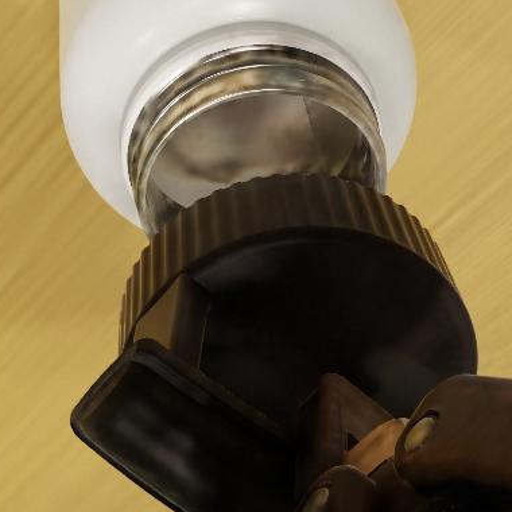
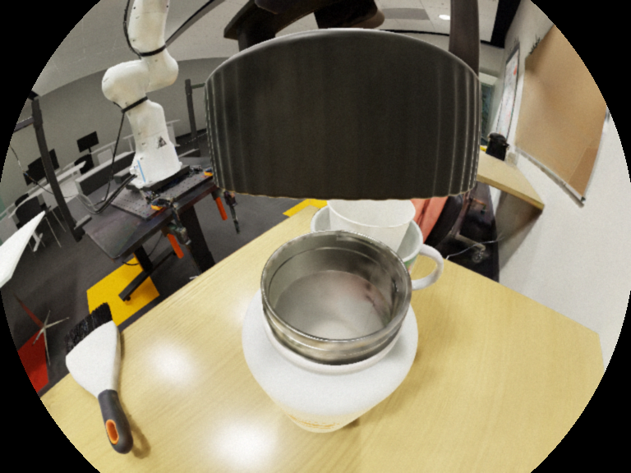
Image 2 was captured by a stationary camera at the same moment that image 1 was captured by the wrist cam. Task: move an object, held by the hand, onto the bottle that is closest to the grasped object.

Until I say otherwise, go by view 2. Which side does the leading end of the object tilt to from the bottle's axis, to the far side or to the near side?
Near side

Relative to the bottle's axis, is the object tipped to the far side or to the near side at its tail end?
Far side

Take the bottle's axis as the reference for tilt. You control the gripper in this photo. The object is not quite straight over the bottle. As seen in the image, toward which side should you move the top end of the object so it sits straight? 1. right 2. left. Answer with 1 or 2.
1
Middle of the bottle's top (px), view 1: [263, 198]
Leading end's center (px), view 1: [287, 322]
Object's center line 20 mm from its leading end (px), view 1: [299, 381]
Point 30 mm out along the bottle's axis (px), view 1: [281, 286]
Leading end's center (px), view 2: [344, 166]
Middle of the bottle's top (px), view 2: [337, 273]
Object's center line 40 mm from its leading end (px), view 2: [338, 29]
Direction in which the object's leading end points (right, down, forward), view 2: [0.04, 0.90, 0.44]
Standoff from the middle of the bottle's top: 41.0 mm
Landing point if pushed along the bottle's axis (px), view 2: [336, 273]
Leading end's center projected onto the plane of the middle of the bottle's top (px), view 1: [262, 198]
